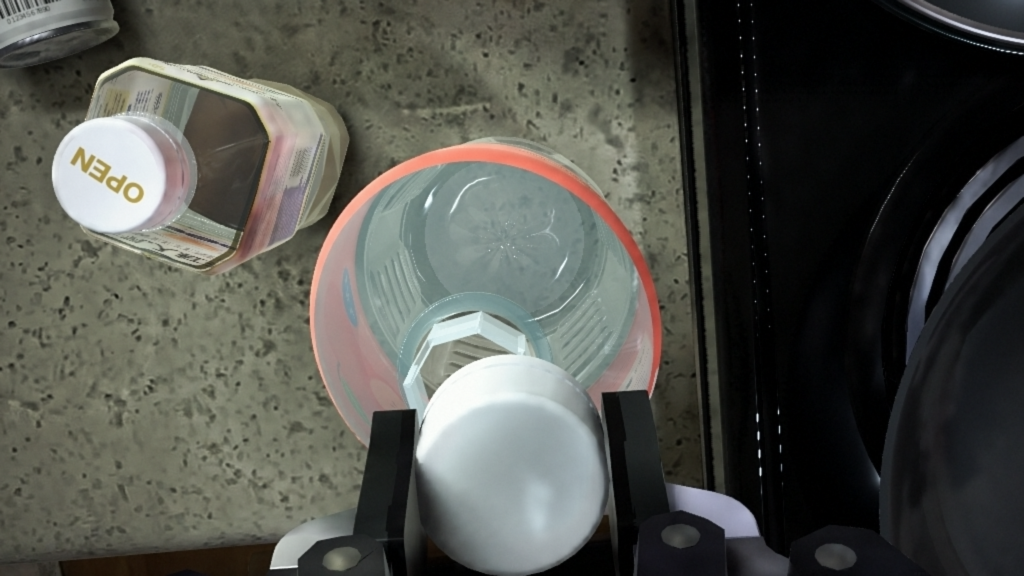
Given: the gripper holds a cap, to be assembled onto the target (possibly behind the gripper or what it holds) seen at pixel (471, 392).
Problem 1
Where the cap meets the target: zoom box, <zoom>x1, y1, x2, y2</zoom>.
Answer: <zoom>340, 206, 710, 576</zoom>
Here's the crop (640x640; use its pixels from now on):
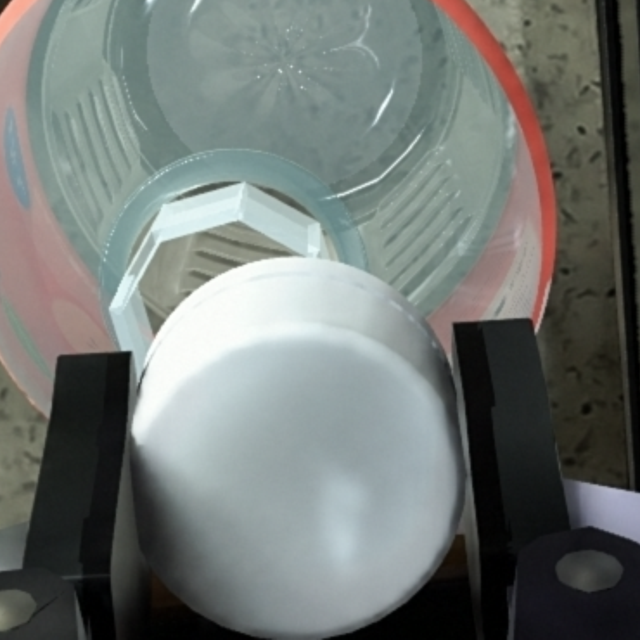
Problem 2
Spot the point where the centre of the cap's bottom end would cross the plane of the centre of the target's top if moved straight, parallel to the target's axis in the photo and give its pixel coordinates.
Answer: (299, 346)
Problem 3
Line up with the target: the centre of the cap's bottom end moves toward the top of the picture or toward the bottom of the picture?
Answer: up
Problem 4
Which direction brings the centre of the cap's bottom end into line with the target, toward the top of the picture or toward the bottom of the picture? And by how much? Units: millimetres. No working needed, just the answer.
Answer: 2.7 mm up
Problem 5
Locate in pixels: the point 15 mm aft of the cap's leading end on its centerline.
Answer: (292, 465)
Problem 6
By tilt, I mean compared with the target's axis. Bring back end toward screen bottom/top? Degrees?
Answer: Toward screen top, 4°
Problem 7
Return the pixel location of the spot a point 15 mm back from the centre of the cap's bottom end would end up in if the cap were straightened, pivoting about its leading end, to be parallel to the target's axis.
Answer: (295, 453)
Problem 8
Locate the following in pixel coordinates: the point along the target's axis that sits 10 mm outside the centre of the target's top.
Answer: (222, 343)
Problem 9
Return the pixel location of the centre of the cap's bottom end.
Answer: (297, 409)
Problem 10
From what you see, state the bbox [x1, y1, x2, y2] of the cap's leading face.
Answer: [139, 256, 456, 556]
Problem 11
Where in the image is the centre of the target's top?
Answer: (226, 322)
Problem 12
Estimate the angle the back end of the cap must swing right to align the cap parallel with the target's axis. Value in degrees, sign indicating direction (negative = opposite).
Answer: +1
